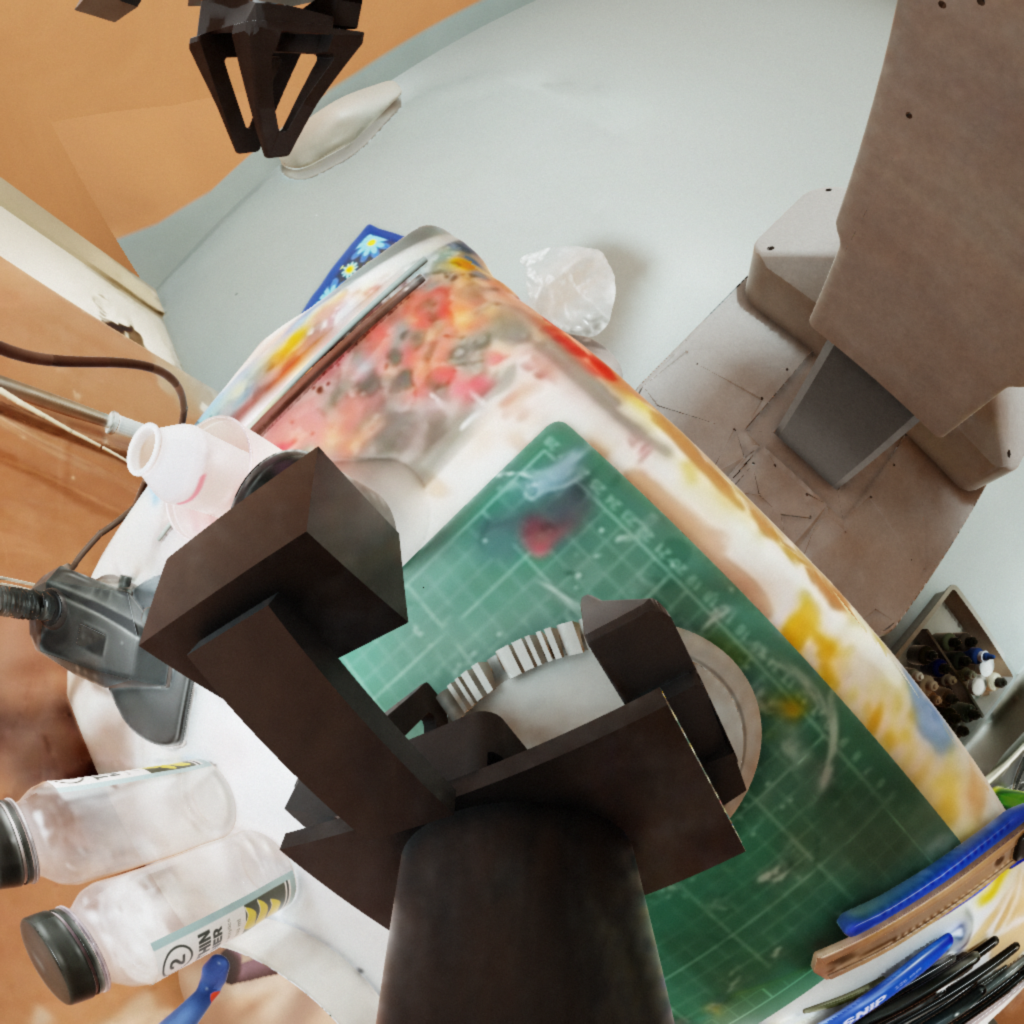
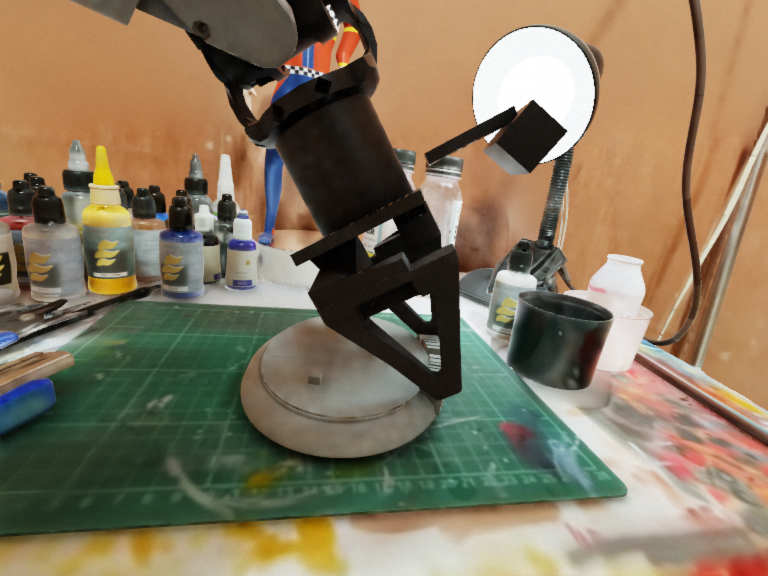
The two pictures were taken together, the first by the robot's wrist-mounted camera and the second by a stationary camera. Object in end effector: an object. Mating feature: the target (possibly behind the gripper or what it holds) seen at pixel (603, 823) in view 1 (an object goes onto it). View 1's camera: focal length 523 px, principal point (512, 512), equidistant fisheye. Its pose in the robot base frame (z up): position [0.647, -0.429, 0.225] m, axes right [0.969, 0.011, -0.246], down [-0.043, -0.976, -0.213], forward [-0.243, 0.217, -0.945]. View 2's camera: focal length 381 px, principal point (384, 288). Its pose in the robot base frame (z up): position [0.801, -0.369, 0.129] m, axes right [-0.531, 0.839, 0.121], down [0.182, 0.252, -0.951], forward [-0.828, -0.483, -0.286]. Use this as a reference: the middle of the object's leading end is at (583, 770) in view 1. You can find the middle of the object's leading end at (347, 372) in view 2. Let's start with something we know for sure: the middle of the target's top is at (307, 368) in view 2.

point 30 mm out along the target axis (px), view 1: (597, 850)
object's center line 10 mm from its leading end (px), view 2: (349, 357)
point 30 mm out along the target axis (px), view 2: (310, 325)
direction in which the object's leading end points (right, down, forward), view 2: [-0.12, 0.95, 0.27]
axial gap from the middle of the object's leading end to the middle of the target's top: 4.1 mm
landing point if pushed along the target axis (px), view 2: (347, 377)
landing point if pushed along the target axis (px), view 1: (584, 767)
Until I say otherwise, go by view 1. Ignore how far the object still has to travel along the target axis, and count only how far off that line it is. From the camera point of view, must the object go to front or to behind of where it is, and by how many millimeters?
To behind, 22.7 mm
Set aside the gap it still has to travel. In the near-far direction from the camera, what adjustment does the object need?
Move it farther from the camera.
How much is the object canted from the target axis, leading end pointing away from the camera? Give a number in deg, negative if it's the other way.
-1
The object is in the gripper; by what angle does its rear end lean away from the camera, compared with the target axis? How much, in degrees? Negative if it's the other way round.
1
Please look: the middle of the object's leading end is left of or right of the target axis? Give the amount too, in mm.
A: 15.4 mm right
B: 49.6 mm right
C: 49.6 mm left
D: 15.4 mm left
D
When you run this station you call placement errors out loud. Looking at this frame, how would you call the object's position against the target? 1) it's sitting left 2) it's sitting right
1
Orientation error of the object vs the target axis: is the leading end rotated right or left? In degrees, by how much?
0 degrees
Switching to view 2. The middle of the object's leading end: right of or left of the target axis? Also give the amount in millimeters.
26.0 mm right
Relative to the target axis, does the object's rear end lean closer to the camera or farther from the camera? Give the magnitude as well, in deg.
1 degree farther
